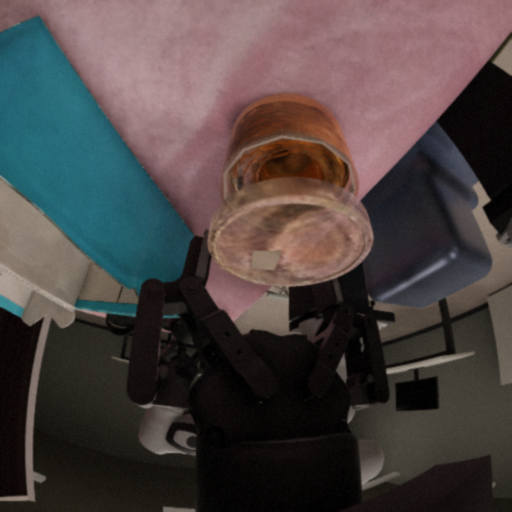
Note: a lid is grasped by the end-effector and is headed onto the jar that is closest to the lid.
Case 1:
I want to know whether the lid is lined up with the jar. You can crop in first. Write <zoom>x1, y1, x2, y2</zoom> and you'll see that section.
<zoom>160, 110, 400, 350</zoom>
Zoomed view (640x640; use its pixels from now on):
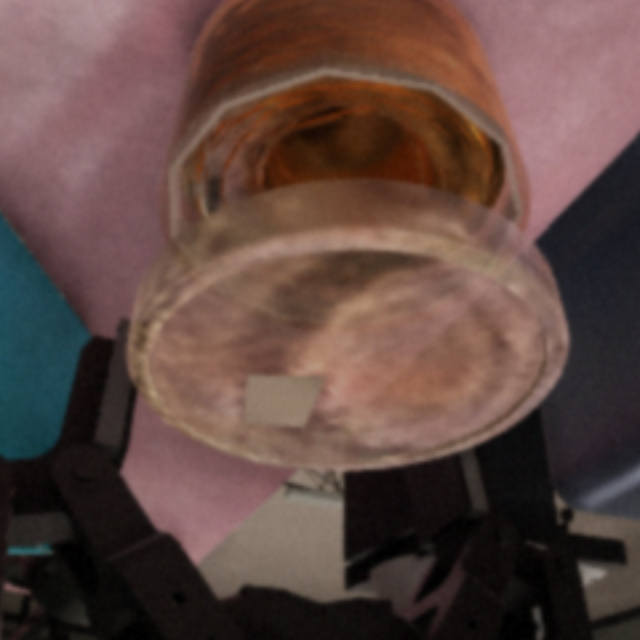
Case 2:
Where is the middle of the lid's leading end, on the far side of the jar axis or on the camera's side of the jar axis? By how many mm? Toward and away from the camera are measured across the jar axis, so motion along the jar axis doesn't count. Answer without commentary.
6.8 mm to the far side
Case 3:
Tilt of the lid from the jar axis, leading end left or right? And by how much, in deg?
1° left
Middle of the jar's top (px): (344, 221)
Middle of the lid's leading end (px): (347, 338)
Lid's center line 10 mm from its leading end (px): (349, 380)
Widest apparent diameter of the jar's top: 351 px
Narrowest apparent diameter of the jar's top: 250 px
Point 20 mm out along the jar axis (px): (347, 290)
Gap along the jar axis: 27.4 mm
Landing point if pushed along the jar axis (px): (344, 241)
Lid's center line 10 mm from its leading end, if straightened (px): (348, 380)
